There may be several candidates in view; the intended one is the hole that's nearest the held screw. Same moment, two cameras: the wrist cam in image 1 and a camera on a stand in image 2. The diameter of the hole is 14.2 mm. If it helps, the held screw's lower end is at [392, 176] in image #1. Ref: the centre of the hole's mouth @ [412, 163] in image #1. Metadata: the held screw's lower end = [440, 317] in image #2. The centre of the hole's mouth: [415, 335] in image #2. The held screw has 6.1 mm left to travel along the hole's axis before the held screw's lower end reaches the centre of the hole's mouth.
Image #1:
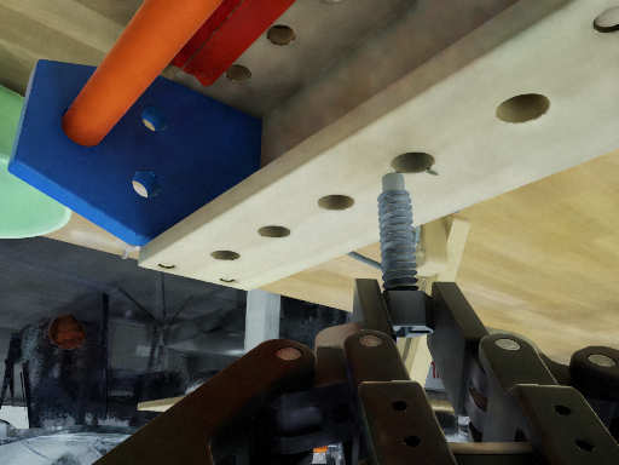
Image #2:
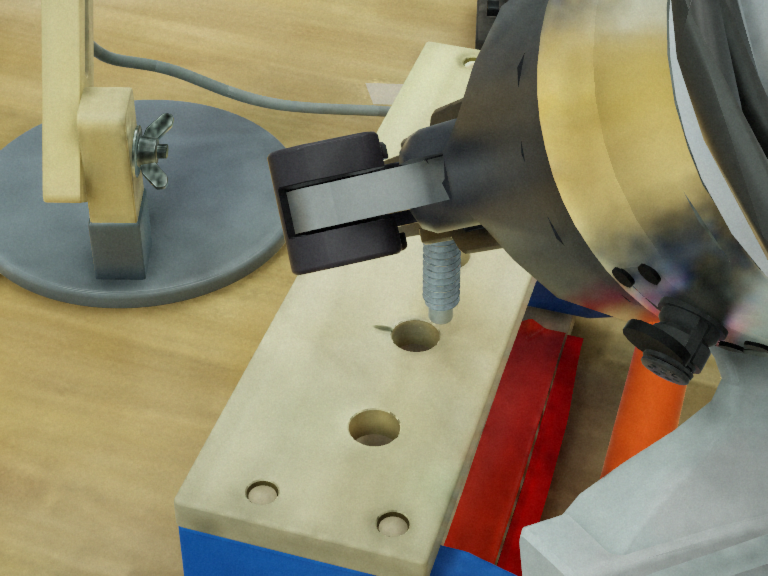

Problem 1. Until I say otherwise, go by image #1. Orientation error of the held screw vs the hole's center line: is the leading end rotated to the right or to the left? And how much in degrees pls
Left, 1 deg
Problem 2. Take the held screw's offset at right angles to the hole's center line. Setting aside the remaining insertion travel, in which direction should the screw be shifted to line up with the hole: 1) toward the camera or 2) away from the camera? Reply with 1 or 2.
2
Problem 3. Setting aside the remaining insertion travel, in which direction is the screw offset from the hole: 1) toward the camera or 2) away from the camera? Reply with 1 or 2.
1
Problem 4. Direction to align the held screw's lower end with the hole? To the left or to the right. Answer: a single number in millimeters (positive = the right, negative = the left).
6.8
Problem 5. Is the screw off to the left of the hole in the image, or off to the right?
It's off to the left.
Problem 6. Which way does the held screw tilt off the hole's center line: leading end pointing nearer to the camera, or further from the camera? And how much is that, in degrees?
Nearer, 1 deg
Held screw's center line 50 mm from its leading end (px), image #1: [403, 327]
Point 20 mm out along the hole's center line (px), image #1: [416, 217]
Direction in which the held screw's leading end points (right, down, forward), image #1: [-0.01, -0.93, 0.37]
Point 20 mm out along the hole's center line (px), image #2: [417, 283]
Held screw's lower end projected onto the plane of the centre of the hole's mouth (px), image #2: [439, 332]
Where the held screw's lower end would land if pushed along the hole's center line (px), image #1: [391, 160]
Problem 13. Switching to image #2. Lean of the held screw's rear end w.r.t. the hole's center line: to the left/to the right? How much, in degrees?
Left, 1 deg
